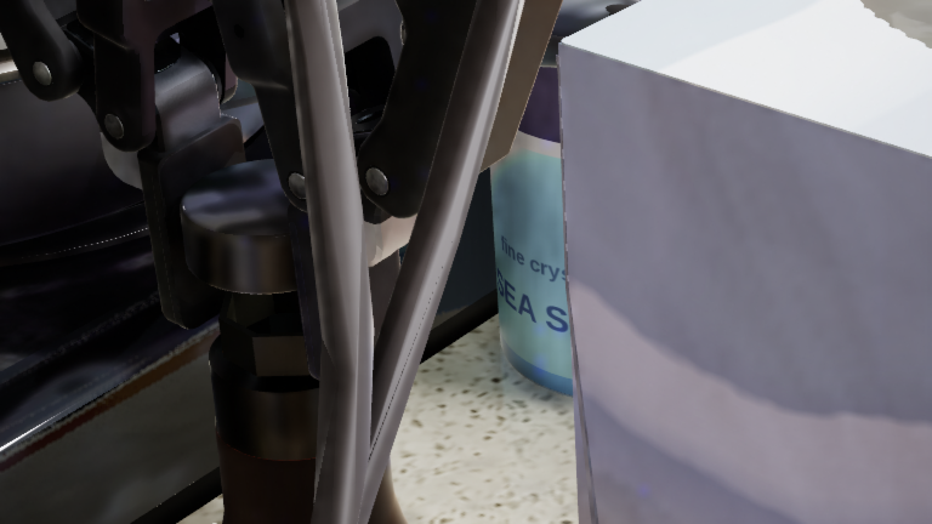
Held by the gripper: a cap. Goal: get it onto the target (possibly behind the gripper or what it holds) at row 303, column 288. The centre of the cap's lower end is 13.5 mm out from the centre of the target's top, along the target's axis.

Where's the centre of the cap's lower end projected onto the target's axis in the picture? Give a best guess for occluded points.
(281,240)

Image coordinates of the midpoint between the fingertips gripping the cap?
(284,335)

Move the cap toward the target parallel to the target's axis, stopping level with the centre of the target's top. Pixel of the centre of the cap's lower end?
(280,317)

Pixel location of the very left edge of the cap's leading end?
(185,262)

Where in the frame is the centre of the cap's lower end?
(273,254)

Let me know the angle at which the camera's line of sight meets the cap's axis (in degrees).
63°

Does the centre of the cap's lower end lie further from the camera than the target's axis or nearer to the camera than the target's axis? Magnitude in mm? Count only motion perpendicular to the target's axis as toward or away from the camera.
Nearer, 5.2 mm

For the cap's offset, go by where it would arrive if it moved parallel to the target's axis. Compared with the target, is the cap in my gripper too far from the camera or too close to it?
It's too close to the camera.

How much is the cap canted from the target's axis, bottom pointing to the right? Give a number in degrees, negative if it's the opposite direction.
-1

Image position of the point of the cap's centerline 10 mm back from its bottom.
(268,206)

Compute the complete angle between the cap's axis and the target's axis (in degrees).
1°
